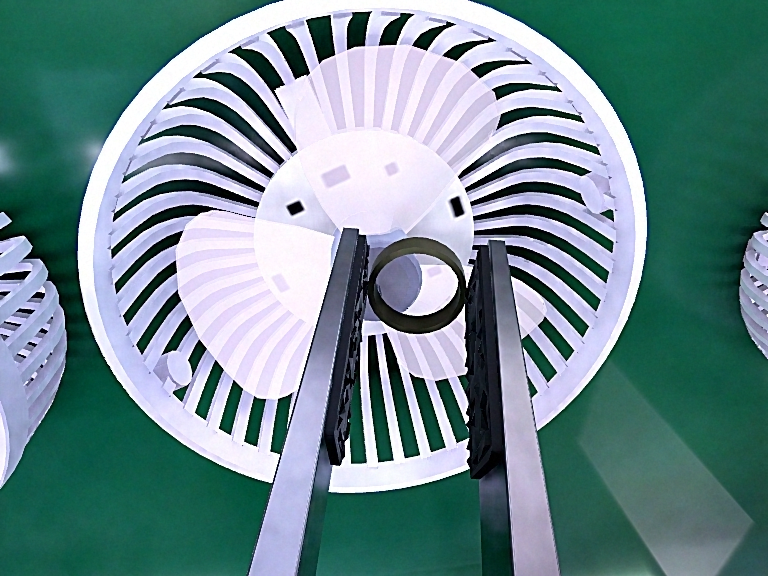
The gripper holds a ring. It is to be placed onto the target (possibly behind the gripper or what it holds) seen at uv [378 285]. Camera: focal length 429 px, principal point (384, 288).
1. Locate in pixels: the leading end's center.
(416, 281)

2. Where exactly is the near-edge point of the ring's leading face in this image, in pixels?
(405, 238)

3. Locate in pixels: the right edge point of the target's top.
(420, 272)

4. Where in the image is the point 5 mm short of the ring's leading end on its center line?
(416, 289)

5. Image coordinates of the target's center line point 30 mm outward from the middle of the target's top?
(390, 339)

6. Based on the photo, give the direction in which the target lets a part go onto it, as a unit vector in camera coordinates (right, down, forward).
[-0.12, -0.48, 0.87]

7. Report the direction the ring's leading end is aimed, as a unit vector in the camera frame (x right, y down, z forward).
[0.08, -0.48, 0.87]

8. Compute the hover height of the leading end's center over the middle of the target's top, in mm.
10.2 mm

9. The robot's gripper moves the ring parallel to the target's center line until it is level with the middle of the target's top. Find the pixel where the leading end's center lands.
(410, 266)

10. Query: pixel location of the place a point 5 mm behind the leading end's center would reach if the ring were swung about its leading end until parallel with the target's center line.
(420, 289)

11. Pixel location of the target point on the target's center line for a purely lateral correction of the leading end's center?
(381, 301)

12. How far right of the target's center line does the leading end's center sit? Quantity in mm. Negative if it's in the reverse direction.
12.1

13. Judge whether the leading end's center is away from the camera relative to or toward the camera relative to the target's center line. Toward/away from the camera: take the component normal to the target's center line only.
toward

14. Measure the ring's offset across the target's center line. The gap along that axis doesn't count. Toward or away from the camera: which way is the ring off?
Toward the camera

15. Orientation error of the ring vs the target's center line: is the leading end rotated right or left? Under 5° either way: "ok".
right

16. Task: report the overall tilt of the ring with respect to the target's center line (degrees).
11°
